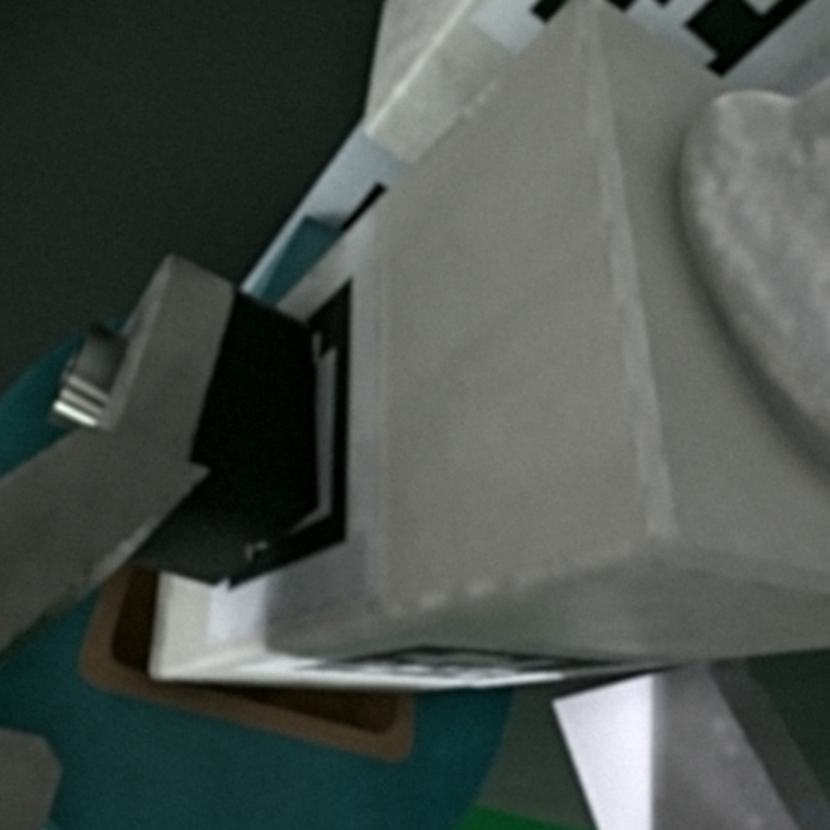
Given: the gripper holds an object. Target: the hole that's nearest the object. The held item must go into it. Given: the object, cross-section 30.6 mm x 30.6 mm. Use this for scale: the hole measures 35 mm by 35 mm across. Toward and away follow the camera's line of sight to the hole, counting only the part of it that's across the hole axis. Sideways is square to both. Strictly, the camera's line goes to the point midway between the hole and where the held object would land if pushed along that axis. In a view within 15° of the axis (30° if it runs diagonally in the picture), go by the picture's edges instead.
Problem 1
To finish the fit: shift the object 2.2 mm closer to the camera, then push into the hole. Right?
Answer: No. That move goes the wrong way. Tilt the object's tail end 6° up in the image and 6° farther from the camera, pivoting on its leading end. Roll it 11° clockwise, as seen from its tail end. Move the object 2.2 mm farther from the camera. Then push it straight in.
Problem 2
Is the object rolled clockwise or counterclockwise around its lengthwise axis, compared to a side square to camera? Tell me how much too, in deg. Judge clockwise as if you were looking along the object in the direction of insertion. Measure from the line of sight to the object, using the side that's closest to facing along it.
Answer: clockwise, 29°
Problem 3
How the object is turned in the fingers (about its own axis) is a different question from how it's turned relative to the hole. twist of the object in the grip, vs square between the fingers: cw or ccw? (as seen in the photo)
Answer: ccw
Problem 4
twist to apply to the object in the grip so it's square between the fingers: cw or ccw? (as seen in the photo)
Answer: cw
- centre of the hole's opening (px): (286, 557)
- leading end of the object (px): (291, 549)
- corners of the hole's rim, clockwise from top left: (187, 390), (413, 485), (394, 739), (103, 662)
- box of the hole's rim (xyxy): [103, 390, 413, 739]
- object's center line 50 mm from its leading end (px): (630, 396)
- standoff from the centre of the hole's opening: 5.2 mm
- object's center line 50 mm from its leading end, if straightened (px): (615, 302)
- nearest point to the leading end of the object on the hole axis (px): (306, 542)
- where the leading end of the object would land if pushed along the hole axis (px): (272, 564)
